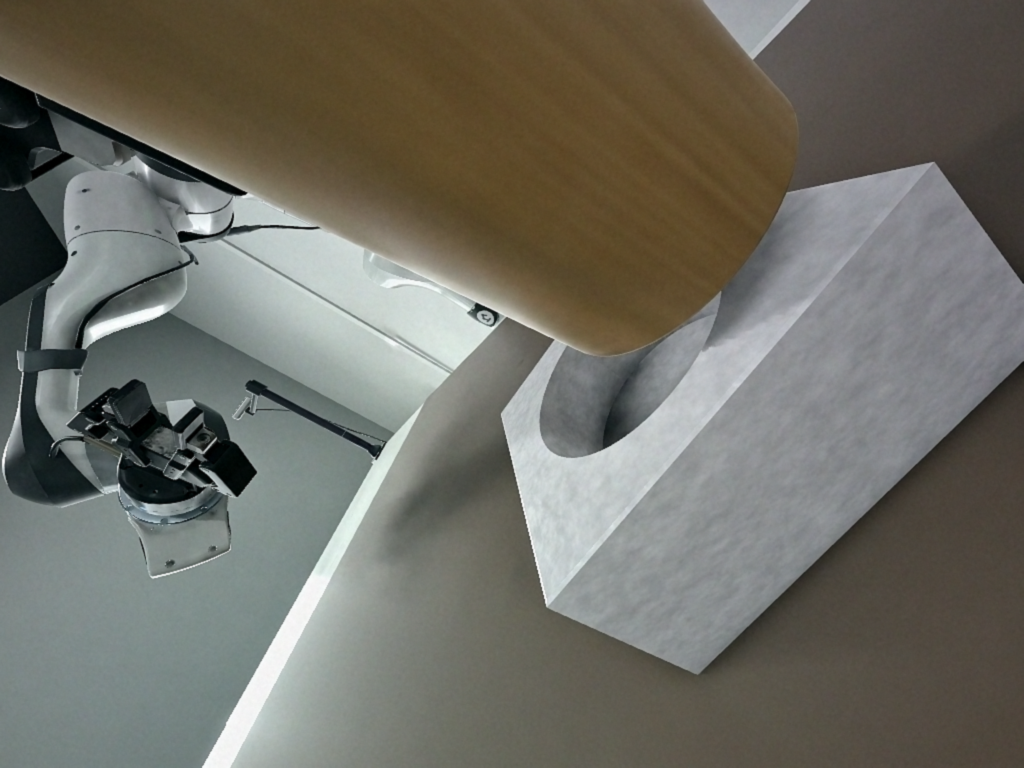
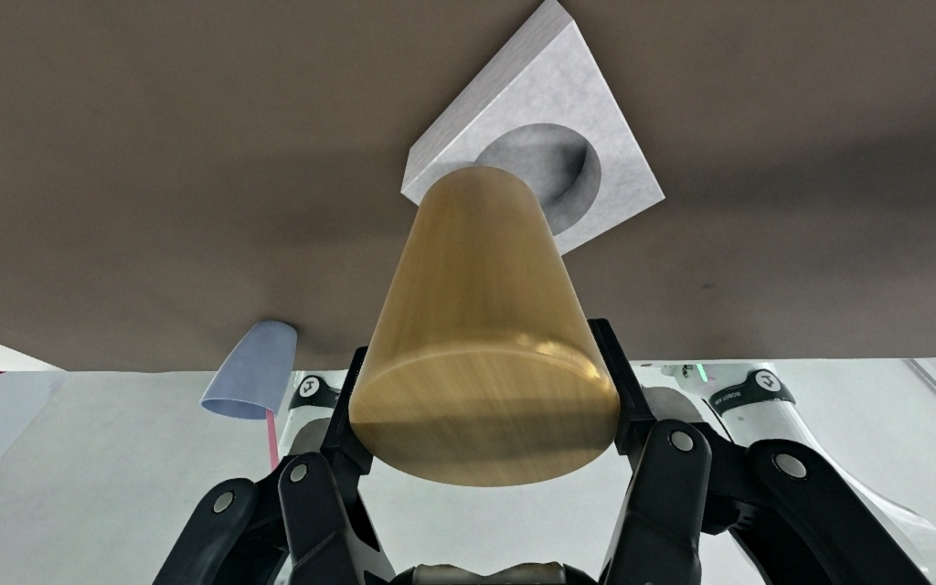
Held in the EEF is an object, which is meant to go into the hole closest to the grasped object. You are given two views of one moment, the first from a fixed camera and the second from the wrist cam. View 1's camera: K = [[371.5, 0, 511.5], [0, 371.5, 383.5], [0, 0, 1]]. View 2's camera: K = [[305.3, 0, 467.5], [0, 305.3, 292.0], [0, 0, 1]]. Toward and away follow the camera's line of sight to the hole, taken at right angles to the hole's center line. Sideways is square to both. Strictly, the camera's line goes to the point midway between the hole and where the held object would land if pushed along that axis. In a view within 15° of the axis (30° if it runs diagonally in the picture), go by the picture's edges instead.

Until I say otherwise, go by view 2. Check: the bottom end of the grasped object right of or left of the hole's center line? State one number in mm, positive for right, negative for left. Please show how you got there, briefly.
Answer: Leading end at (479, 230), hole at (531, 193)
Gap along the axis ≈ 21.6 mm
Pushed straight in, it lands at (478, 209)
Its miss has a component of 54.8 px left
Scale that way ≈ 1.53 px/mm
Offset = 54.8 / 1.53 = 35.8 mm
Answer: -35.8
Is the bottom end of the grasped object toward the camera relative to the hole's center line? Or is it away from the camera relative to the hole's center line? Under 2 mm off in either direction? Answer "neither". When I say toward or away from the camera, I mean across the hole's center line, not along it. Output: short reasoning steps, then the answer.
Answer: View 2: leading end at (479, 230), hole at (531, 193)
View 1: leading end at (645, 232), hole at (611, 351)
Let g be the gap along the axis, d the offset away from view 2's camera, and s the offset to the right in view 2
s ≈ -35.8 mm
In view 2 it looks 12.9 mm out along the axis: 0.59 g + 0.8 d + 0.12 s = 12.9
In view 1 it looks 13.8 mm out along the axis: 0.9 g + 0.37 d + 0.22 s = 13.8
Solving: g = 21.9 mm, d = 5.4 mm
Answer: Away
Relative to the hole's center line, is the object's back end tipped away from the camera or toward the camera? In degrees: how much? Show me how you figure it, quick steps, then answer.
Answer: If it were straight, the object would be seen about 41° from end-on
It's seen about 27° from end-on
Its back end leans 41 - 27 = 14° toward the camera, so its leading end points away from the camera
Answer: Toward, 14 degrees
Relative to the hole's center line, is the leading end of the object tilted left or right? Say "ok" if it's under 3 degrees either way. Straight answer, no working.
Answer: ok
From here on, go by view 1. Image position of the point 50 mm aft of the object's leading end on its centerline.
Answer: (501, 128)
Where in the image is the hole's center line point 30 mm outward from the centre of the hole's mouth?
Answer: (547, 304)
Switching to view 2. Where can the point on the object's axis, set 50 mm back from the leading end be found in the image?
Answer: (480, 276)
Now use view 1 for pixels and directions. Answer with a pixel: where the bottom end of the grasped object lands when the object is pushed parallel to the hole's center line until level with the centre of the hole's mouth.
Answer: (694, 275)
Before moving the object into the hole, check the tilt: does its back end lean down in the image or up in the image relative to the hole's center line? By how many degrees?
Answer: Down, 6 degrees
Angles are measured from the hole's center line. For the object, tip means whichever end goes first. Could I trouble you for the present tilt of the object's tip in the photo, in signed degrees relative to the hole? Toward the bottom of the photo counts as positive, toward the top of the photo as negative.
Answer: -6°
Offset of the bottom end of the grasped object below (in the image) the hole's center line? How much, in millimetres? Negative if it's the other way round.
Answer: -35.2
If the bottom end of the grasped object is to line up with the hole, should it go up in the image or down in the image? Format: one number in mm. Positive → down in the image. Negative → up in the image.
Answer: 35.2
